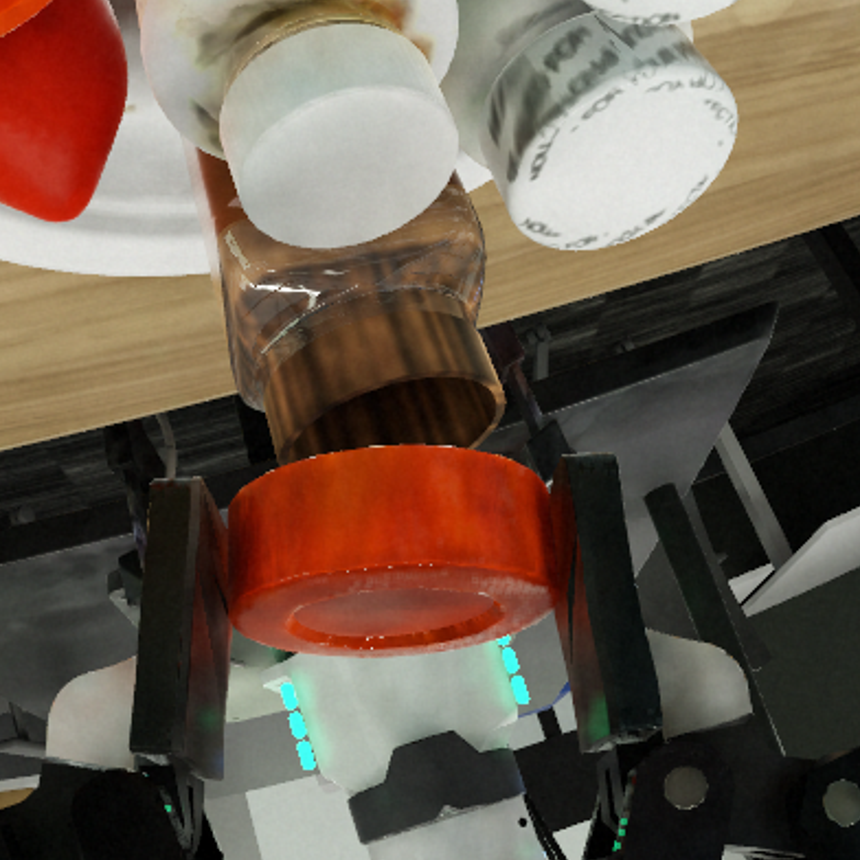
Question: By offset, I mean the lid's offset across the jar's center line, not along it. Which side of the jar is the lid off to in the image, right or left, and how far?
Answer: Left, 4.3 mm

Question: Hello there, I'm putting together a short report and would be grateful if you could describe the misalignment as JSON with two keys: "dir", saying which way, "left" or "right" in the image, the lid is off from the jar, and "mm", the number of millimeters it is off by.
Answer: {"dir": "left", "mm": 4.3}

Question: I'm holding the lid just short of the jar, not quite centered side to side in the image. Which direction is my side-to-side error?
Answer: Leftward.

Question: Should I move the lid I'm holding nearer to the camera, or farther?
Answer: I should move it farther.

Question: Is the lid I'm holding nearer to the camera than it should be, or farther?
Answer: It's nearer than it should be.

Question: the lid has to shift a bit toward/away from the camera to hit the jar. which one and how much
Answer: away, 12.1 mm

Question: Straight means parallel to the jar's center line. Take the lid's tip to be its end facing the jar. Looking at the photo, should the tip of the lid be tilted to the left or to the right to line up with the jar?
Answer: To the left.

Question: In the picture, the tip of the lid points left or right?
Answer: right
